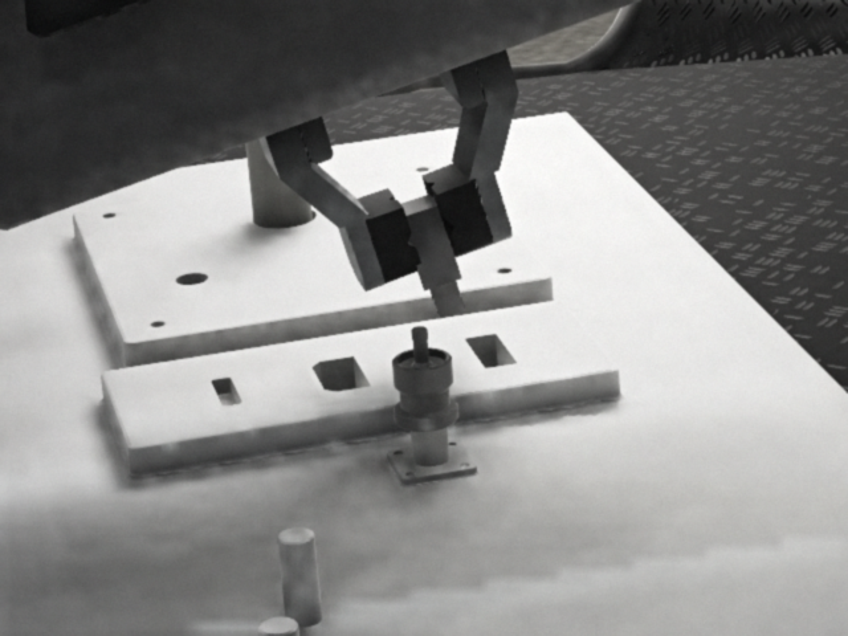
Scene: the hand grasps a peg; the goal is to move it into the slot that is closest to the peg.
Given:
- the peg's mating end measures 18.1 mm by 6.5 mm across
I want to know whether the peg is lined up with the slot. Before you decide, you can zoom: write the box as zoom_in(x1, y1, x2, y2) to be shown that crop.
zoom_in(280, 190, 580, 490)
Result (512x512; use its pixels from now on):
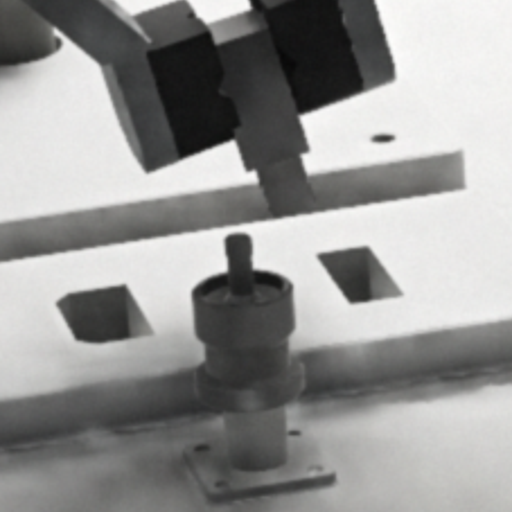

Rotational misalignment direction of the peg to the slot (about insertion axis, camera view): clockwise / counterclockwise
clockwise

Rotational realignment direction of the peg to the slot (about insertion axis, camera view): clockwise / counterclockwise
counterclockwise

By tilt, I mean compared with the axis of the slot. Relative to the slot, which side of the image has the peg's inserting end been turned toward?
Right

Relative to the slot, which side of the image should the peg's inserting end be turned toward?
Left

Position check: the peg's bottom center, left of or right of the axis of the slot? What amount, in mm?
left, 9.4 mm

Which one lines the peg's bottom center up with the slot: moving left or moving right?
right

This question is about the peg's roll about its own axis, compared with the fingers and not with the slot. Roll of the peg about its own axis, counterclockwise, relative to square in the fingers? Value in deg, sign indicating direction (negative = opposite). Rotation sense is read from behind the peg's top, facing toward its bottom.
-5.9

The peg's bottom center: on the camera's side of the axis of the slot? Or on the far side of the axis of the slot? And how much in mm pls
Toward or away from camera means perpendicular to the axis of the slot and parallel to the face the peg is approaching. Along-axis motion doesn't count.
camera's side, 1.8 mm

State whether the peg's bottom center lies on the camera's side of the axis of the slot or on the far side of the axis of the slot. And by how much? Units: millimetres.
camera's side, 1.8 mm
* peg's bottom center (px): (286,190)
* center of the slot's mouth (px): (359,274)
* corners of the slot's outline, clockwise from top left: (314,253), (368,245), (404,295), (350,304)
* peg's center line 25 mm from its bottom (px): (235,31)
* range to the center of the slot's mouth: 72.4 cm
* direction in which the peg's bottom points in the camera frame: [0.29, 0.88, 0.37]
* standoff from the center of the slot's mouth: 14.1 mm
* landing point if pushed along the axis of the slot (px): (293,283)
